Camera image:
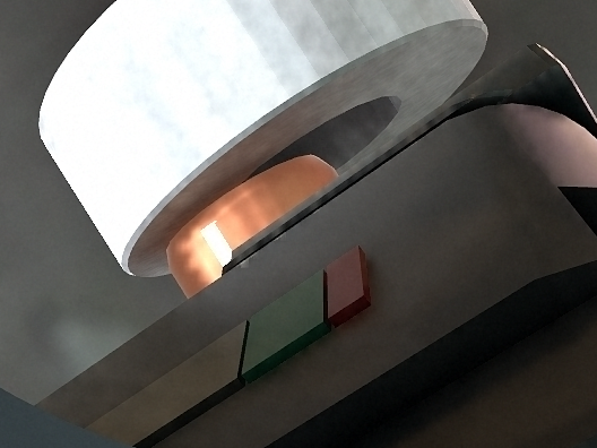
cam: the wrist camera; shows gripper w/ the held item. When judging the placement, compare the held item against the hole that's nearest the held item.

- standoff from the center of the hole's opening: 1.1 mm
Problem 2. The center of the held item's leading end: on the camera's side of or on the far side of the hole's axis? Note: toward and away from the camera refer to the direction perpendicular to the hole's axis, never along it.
camera's side
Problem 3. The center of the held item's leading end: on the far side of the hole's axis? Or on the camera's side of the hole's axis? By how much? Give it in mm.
camera's side, 4.8 mm
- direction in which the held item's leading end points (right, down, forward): [-0.54, -0.84, 0.05]
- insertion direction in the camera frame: [-0.54, -0.84, 0.06]
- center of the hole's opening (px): (309, 162)
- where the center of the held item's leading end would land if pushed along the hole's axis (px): (239, 199)
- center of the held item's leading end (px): (243, 206)
